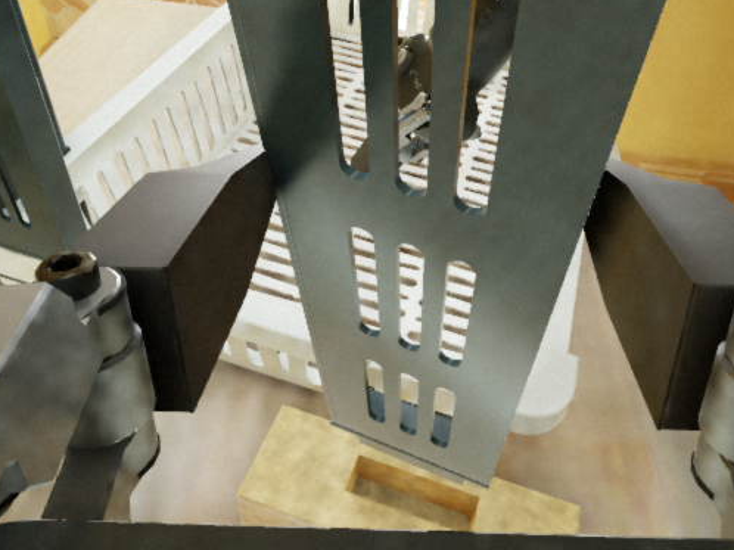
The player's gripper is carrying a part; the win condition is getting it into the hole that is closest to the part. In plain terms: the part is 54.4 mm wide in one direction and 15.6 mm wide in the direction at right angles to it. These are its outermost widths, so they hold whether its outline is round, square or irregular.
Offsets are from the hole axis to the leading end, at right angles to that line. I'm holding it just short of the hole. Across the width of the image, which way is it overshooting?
To the left.
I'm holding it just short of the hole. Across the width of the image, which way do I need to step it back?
To the right.
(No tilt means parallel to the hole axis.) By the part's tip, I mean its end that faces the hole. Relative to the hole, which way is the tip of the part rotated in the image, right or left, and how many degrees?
Right, 2.8 degrees
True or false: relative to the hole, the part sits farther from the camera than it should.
False
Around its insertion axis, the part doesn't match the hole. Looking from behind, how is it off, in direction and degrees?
Clockwise by 4.1°
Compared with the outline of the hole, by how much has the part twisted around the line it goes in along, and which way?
Clockwise, 4.1°.
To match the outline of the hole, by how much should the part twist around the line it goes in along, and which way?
Anticlockwise, 4.1°.
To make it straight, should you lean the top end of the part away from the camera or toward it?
away
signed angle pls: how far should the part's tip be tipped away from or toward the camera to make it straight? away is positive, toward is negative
-10.6°
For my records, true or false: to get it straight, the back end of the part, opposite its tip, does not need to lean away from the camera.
False
